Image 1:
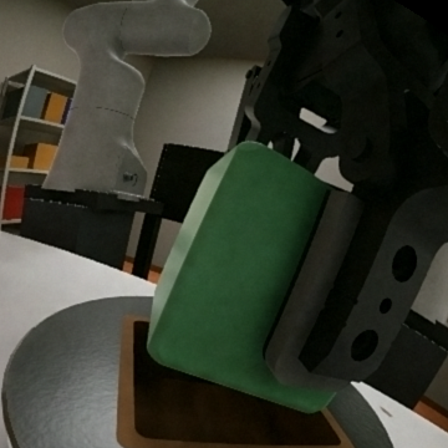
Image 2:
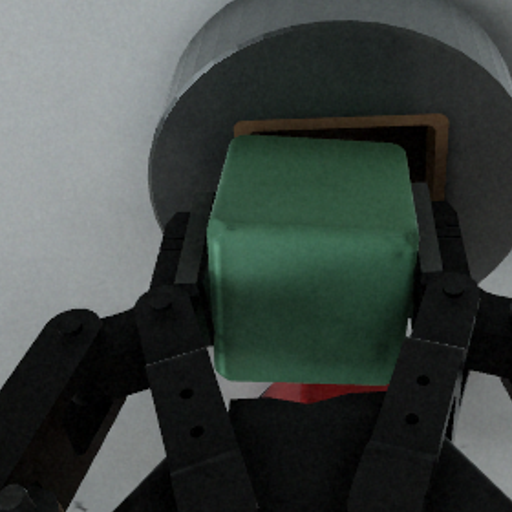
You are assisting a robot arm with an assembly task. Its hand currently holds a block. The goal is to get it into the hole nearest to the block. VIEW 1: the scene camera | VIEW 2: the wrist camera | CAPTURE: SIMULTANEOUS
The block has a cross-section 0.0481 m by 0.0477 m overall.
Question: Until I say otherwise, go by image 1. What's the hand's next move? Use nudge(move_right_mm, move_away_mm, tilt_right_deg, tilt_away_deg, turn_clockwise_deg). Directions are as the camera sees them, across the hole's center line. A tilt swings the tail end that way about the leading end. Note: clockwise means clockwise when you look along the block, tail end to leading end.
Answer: nudge(3.4, -8.1, -7, -4, -6)
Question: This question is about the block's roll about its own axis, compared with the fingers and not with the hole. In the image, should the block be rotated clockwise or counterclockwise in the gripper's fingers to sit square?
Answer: counterclockwise
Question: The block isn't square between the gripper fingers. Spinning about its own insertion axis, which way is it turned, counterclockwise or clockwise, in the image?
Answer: clockwise
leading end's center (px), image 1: (226, 347)
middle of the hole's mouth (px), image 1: (228, 374)
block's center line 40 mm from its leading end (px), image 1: (291, 223)
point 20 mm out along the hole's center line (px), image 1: (254, 308)
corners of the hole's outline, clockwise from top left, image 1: (133, 319), (271, 344), (344, 445), (134, 437)
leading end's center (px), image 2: (316, 210)
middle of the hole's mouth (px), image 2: (346, 202)
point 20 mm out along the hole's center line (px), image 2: (347, 248)
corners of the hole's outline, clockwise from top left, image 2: (246, 131), (436, 124), (429, 262), (268, 269)
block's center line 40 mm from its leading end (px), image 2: (312, 294)
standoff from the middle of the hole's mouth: 3.7 mm
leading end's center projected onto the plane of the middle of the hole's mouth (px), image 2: (316, 202)
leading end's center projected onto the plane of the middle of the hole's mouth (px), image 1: (222, 358)
